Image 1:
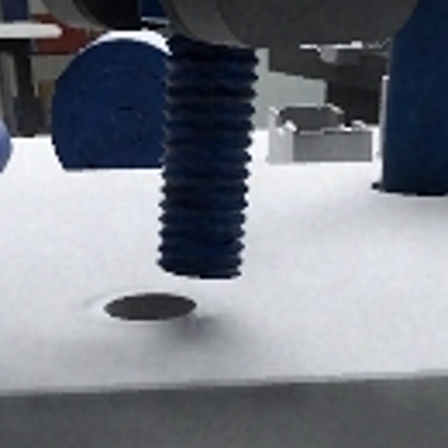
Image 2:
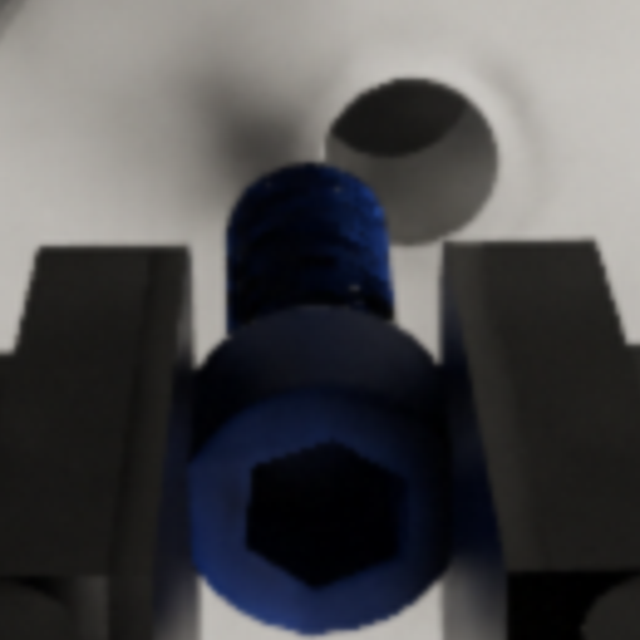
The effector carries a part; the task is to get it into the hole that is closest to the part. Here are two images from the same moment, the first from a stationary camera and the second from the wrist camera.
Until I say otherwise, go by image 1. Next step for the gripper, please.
Swing the part's tail end 5.9 degrees left and 2.8 degrees toward the camera, pivoting on its leading end. Shift the part 5.0 mm left and 3.3 mm away from the camera. Then guide it straight in.
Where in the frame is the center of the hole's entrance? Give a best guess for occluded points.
(149, 305)
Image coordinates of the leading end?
(199, 270)
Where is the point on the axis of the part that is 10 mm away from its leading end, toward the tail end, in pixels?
(206, 155)
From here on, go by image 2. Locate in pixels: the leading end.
(306, 230)
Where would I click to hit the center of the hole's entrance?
(409, 162)
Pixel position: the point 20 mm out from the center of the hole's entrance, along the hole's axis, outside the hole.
(441, 301)
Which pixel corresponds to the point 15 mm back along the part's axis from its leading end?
(314, 372)
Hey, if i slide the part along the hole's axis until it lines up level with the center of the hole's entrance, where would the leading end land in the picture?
(302, 203)
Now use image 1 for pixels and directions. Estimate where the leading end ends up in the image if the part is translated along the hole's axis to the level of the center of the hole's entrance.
(200, 313)
